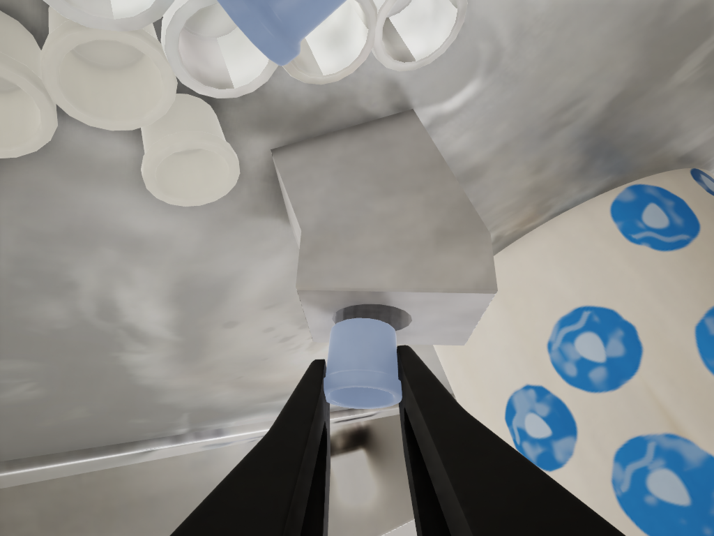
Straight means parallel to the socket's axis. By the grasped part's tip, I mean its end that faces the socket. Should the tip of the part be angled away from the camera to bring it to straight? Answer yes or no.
no

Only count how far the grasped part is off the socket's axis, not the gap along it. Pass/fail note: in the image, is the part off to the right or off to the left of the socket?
Off to the left
